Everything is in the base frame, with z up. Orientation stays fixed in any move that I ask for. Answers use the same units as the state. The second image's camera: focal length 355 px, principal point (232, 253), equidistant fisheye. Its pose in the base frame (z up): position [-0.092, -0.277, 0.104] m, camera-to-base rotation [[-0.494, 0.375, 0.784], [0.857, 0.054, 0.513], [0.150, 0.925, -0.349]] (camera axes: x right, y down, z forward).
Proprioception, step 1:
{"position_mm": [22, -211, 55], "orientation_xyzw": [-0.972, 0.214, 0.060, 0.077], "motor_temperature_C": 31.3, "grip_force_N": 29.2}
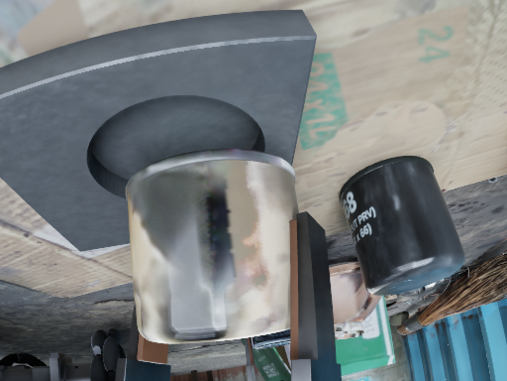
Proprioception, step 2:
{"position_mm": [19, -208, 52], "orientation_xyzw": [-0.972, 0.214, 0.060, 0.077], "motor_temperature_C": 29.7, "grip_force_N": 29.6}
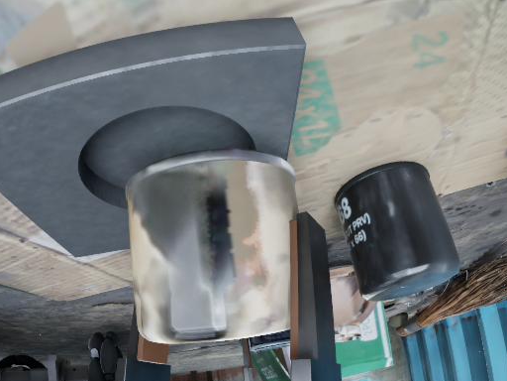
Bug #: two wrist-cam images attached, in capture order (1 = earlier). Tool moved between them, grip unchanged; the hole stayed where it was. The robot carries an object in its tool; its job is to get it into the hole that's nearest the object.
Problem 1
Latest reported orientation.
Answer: [-0.972, 0.214, 0.060, 0.077]

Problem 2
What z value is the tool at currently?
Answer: 52
